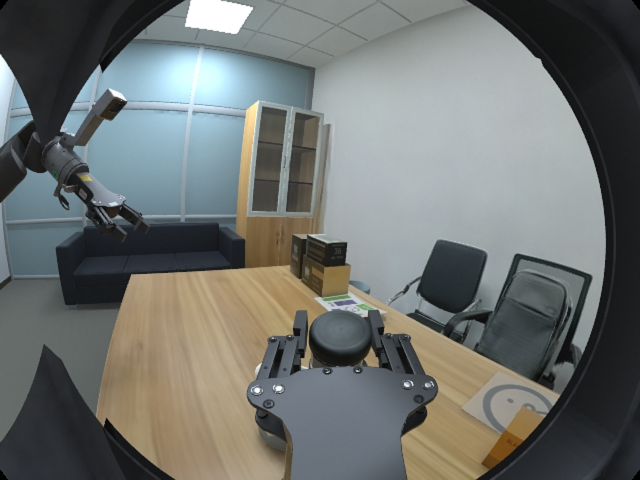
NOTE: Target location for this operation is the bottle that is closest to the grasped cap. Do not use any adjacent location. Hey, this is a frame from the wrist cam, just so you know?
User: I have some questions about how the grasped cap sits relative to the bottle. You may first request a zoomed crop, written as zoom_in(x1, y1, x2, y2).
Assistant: zoom_in(270, 290, 370, 390)
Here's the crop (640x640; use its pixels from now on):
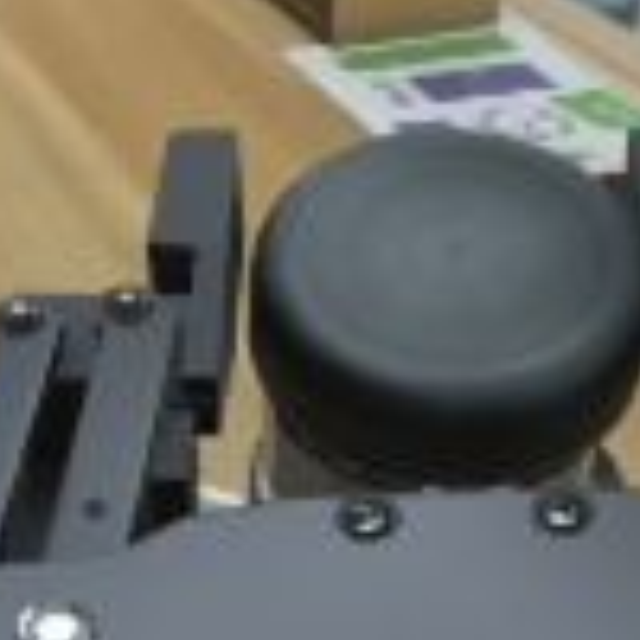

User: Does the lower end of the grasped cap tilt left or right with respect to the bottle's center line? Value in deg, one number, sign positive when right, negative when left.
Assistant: 1

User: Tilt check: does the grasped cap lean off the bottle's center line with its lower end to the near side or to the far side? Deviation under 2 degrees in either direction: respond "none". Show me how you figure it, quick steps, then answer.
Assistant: If it were straight, the grasped cap would be seen about 58° from end-on
It's seen about 41° from end-on
Its top leans 58 - 41 = 17° to the near side, so its lower end points to the far side
Final answer: Far side
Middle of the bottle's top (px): [435, 398]
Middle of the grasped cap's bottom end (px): [447, 334]
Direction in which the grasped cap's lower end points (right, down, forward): [-0.03, 0.88, 0.47]
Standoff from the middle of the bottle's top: 8.0 mm
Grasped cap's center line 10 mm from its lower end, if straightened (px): [458, 252]
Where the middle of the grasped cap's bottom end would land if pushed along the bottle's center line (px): [438, 396]
